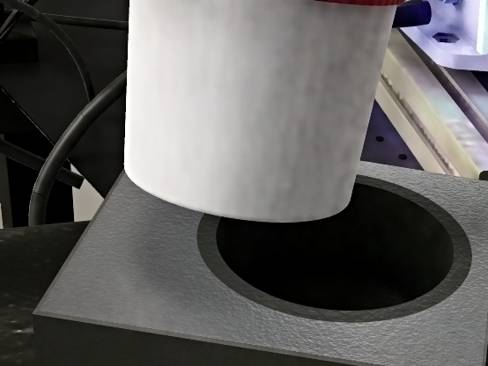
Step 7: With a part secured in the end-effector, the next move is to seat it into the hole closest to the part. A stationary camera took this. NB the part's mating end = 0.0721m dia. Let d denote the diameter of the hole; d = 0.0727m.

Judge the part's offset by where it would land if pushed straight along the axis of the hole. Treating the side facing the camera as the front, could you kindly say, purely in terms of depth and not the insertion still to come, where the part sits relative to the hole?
Behind it
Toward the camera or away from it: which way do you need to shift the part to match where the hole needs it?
Toward
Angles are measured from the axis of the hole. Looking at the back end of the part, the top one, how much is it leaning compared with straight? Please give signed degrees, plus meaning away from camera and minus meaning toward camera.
+13.2°
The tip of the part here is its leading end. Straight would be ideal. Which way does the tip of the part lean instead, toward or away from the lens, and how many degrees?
Toward the lens, 13.2°
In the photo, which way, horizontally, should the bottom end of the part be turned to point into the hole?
Right
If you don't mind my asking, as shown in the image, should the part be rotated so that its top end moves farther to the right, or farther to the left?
Its top end should move 5.0° farther to the left.
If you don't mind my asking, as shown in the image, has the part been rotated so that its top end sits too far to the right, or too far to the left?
Its top end sits 5.0° too far to the right.
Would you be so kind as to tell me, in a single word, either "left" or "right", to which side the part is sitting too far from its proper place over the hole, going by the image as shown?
left
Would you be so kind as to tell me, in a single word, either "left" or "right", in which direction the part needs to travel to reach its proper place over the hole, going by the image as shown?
right
